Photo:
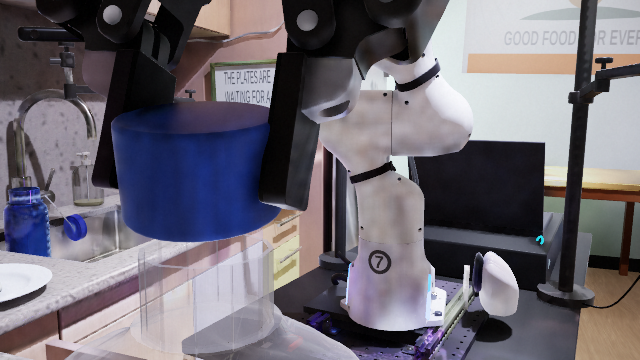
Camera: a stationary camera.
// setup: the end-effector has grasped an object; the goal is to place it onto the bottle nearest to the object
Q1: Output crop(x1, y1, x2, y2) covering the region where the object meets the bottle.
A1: crop(90, 80, 330, 320)
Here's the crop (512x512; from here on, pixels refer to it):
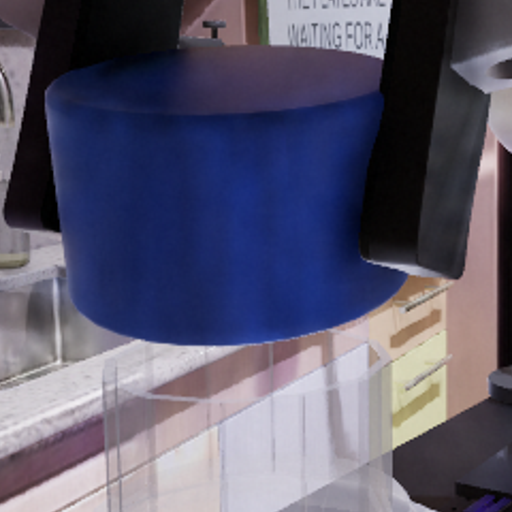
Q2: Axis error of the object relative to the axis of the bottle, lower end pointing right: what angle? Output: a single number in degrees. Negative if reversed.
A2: 2.6
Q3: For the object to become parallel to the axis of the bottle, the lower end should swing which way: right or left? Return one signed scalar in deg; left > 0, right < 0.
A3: 2.6
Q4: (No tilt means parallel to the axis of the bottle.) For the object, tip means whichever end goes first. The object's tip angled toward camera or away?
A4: away
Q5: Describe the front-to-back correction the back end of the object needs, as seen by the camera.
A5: Leaning away from the camera
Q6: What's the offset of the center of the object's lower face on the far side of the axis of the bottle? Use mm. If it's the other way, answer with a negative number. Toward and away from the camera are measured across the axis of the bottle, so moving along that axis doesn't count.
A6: -0.1
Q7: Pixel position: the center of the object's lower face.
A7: (245, 277)
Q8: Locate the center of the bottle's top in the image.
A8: (249, 359)
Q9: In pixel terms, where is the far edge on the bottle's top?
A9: (248, 325)
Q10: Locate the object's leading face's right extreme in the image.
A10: (409, 265)
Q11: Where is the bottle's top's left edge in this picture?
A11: (99, 367)
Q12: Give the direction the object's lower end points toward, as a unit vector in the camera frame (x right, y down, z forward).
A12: [-0.01, 0.94, 0.33]
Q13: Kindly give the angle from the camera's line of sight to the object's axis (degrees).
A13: 67.9
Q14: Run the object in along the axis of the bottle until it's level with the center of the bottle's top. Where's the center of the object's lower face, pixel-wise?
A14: (247, 359)
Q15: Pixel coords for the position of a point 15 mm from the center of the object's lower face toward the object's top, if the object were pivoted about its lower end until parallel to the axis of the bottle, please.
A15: (242, 160)
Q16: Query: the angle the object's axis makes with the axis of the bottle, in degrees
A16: 11.2
